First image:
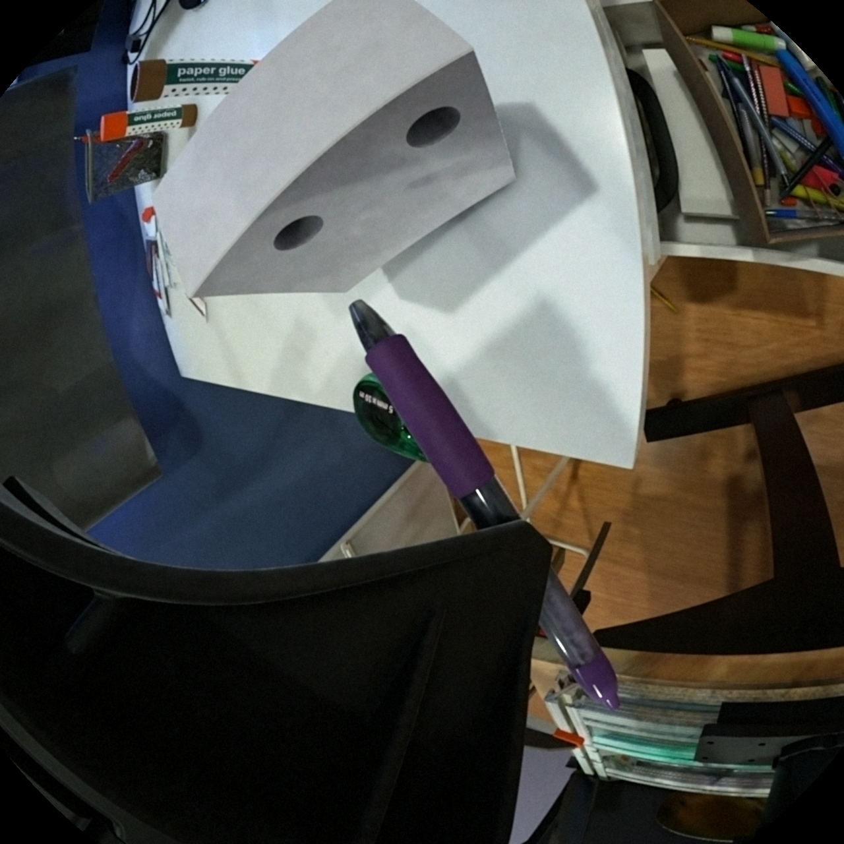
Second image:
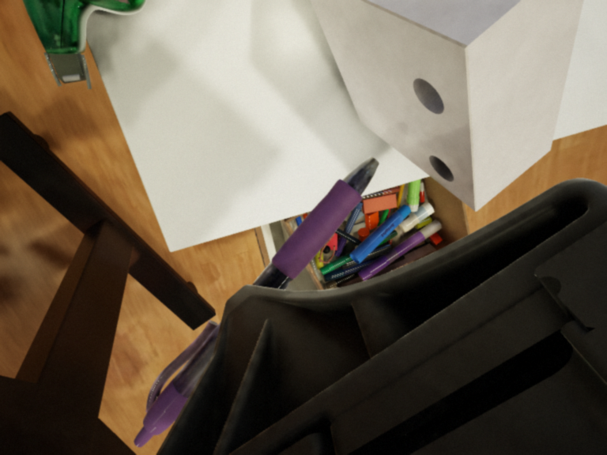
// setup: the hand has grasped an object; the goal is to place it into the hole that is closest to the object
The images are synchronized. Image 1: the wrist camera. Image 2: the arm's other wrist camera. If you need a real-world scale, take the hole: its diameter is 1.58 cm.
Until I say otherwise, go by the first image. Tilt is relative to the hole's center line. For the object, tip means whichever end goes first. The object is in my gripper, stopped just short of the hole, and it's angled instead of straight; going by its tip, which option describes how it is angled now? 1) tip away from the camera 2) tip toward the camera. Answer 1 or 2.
1
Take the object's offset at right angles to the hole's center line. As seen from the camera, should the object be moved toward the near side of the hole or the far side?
far
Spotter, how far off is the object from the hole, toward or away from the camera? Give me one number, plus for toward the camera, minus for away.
+4.6 mm
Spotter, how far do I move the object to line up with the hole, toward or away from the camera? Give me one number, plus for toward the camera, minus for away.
-4.6 mm
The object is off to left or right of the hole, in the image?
Right
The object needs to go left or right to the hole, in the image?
Left
